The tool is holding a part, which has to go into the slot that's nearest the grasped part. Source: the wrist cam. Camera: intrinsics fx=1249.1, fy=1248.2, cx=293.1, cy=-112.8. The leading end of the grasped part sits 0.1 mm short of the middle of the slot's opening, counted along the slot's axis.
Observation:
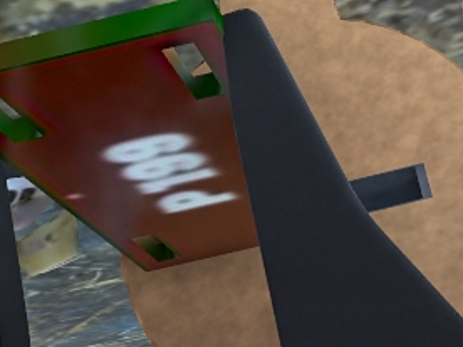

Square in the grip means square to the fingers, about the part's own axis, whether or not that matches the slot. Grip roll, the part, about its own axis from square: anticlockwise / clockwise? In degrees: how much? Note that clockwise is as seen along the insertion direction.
2° clockwise
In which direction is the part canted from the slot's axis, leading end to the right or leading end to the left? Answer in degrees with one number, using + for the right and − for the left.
0
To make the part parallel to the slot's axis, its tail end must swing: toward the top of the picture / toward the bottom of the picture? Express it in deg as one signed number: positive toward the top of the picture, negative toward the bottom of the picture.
1
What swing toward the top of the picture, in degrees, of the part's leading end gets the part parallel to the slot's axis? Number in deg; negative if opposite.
-1
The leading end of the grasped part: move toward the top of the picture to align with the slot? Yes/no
Yes
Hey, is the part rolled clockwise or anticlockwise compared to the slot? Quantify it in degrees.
1° clockwise
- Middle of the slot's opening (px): (317, 207)
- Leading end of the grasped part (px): (238, 241)
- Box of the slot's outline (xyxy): [213, 166, 423, 248]
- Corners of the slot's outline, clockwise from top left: (213, 215), (414, 166), (423, 198), (219, 248)
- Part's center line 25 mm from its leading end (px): (199, 197)
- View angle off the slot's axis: 17°
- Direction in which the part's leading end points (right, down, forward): [0.17, 0.47, 0.86]
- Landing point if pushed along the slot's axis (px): (238, 242)
